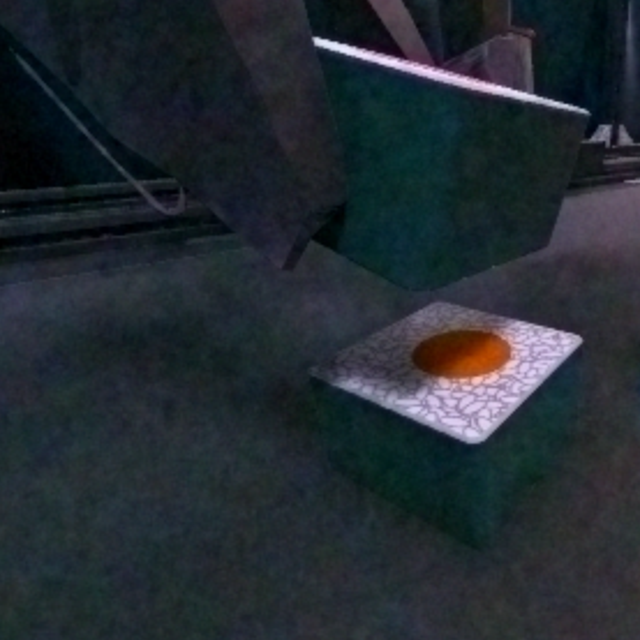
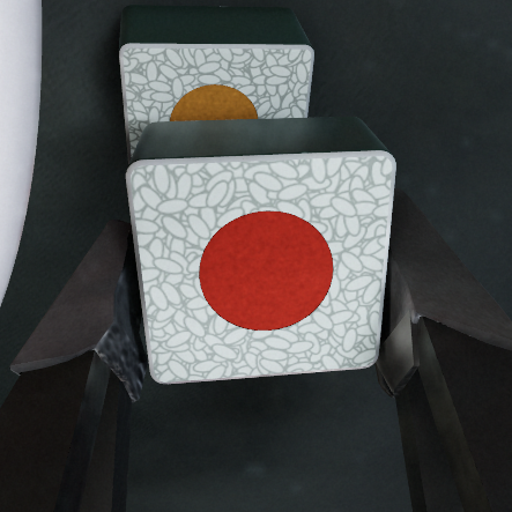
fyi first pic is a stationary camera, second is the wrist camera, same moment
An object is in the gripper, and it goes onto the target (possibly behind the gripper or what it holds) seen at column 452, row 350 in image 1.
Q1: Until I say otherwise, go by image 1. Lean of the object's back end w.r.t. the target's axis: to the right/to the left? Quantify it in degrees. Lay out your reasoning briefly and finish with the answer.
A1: Leading end at (401, 221)
20 mm back along its center line: (424, 77)
If it were straight, that would be at (384, 73)
The difference has a component of 39.5 px to the right
At about 7.54 px/mm, that's 39.5 / 7.54 = 5.2 mm
Its back end leans asin(5.2 / 20) = 15° that way, so its leading end points to the left
=> 15° right

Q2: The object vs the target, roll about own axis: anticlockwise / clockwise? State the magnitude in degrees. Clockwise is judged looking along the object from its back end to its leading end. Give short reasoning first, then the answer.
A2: Across its leading end, its midline runs from (318, 184) to (502, 267)
Matched to the target, that would run from (322, 183) to (499, 268)
So it's rolled about 3° anticlockwise
=> 3° anticlockwise

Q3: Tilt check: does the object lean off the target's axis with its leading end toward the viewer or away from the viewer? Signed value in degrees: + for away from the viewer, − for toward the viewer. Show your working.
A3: If it were straight, the object would be seen about 79° from end-on
It's seen about 73° from end-on
Its back end leans 79 - 73 = 6° toward the viewer, so its leading end points away from the viewer
=> 6

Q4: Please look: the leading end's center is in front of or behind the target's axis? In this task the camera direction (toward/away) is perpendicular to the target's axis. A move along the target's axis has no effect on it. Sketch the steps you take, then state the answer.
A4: Image 1: leading end at (401, 221), target at (452, 350)
Image 2: leading end at (257, 220), target at (218, 133)
Let g be the gap along the axis, d the offset away from image 1's camera, and s the offset to the right in image 1
s ≈ -6.3 mm
In image 1 it looks 20.5 mm out along the axis: 0.88 g + 0.47 d + 0.02 s = 20.5
In image 2 it looks 4.0 mm across the axis (right is positive): -0.85 d - 0.53 s = 4.0
Solving: g = 23.9 mm, d = -0.8 mm
=> in front

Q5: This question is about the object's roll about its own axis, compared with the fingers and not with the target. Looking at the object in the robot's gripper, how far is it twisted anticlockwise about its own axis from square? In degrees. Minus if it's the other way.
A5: -1
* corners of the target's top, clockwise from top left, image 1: (299, 369), (438, 298), (588, 333), (477, 445)
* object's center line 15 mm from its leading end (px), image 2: (262, 257)
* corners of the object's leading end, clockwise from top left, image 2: (141, 121), (365, 114), (356, 306), (160, 314)
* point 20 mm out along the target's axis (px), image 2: (229, 190)
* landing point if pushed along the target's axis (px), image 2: (241, 150)
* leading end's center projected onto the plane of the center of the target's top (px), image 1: (417, 356)
